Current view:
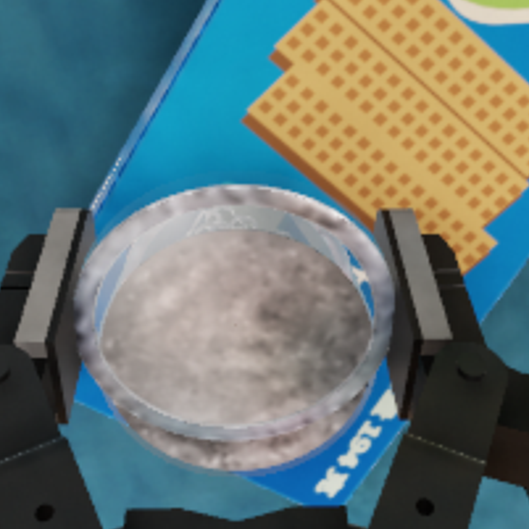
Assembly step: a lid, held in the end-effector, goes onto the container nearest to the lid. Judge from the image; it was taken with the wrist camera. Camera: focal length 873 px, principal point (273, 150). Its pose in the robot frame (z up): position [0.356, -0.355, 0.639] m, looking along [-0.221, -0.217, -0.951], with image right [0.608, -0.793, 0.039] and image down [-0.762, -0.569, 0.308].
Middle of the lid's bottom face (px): (235, 304)
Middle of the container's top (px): (238, 356)
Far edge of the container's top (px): (237, 474)
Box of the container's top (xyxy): [96, 225, 378, 474]
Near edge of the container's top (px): (238, 225)
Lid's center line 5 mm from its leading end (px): (235, 321)
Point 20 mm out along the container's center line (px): (238, 413)
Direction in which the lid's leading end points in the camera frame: [-0.06, -0.48, 0.88]
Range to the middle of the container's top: 18.7 cm
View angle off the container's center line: 31°
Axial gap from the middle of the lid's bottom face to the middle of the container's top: 0.0080 m
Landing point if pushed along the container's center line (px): (235, 286)
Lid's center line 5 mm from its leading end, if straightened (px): (235, 317)
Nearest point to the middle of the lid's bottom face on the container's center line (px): (238, 377)

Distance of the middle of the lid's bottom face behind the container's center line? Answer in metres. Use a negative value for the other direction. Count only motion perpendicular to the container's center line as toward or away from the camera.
-0.0161

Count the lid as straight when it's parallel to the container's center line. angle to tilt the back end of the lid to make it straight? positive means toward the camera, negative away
+11°

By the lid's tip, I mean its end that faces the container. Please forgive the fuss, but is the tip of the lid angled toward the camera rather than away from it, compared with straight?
Yes

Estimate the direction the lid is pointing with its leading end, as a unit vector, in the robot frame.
[0.14, 0.12, -0.98]

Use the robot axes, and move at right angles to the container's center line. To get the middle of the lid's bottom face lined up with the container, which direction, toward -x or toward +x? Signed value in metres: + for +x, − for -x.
-0.0126

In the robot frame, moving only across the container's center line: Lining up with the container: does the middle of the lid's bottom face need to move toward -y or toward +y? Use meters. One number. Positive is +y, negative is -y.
-0.0101

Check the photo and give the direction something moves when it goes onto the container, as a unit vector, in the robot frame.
[0.00, 0.00, -1.00]

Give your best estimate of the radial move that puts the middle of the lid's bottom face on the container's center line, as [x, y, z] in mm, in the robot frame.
[-12.6, -10.1, 0.0]
